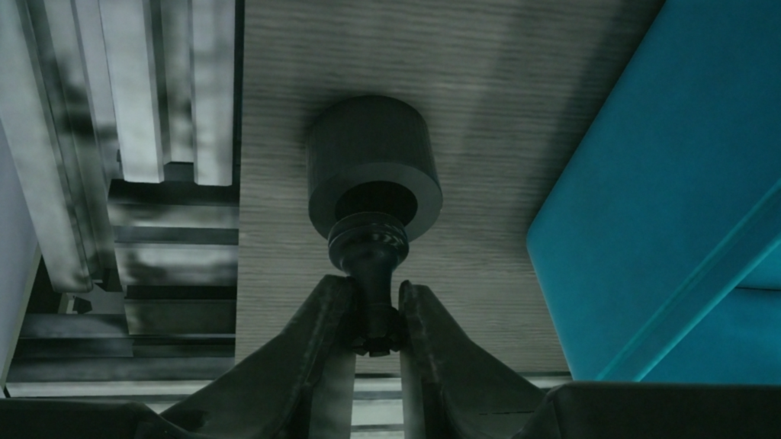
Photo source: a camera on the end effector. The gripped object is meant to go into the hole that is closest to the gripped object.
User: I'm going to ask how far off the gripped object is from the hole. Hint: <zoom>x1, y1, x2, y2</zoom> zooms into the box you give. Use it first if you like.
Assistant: <zoom>240, 110, 490, 360</zoom>
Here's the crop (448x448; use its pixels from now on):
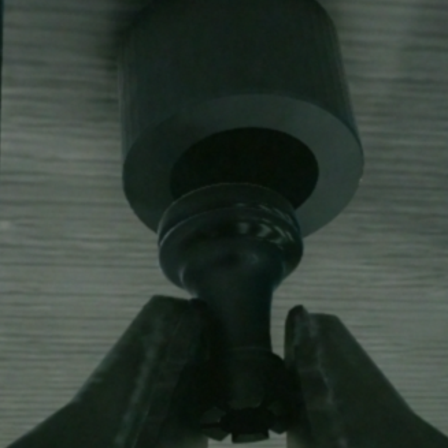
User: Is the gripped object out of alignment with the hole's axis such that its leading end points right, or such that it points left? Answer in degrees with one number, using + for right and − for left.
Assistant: 1
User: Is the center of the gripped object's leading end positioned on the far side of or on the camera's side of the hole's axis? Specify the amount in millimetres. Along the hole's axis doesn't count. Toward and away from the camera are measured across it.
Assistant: 1 mm to the camera's side
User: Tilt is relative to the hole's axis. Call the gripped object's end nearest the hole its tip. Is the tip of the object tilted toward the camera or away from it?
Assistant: toward
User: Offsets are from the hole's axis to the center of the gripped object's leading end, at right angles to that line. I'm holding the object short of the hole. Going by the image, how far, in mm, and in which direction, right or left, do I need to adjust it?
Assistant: 3 mm, right
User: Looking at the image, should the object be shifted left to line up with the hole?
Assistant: No
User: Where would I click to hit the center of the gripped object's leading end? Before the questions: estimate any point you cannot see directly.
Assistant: (227, 223)
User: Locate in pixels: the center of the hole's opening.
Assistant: (244, 179)
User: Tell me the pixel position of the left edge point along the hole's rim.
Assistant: (169, 188)
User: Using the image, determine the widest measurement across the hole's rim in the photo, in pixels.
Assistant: 150
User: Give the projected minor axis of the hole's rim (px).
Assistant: 99
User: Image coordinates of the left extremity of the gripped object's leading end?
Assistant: (157, 231)
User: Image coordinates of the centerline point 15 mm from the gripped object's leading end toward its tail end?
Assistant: (238, 327)
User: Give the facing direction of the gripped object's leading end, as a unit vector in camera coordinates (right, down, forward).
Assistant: [-0.10, -0.80, 0.60]
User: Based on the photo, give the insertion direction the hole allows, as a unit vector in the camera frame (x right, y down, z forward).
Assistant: [-0.11, -0.75, 0.65]
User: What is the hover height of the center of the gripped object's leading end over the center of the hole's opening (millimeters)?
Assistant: 8
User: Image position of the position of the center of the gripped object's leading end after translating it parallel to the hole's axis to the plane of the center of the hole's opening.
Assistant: (222, 177)
